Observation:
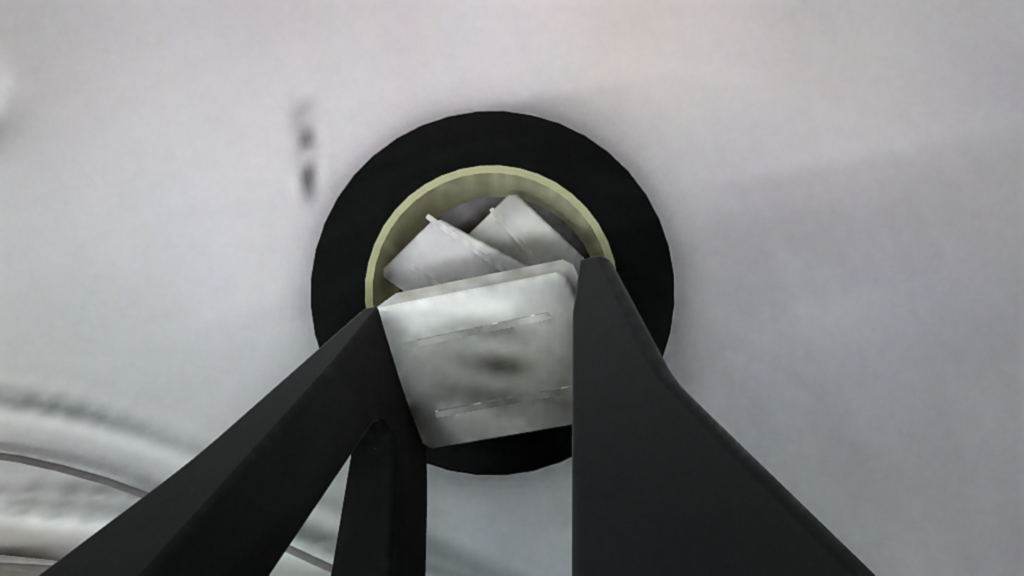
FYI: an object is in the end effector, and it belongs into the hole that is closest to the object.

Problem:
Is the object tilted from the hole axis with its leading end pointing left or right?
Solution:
Right
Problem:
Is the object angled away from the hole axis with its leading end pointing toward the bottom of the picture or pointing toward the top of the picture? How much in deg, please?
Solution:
17 degrees up
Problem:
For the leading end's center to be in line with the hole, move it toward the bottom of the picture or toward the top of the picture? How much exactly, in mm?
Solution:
7.6 mm up
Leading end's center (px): (508, 341)
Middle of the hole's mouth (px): (490, 290)
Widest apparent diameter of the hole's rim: 239 px
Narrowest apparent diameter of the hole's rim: 235 px
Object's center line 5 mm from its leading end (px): (501, 353)
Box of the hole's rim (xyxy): [373, 172, 610, 410]
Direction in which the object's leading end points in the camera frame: [0.17, -0.24, 0.95]
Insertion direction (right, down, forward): [0.04, 0.05, 1.00]
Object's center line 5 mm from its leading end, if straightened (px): (506, 342)
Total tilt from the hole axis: 19 degrees
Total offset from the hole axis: 8.2 mm
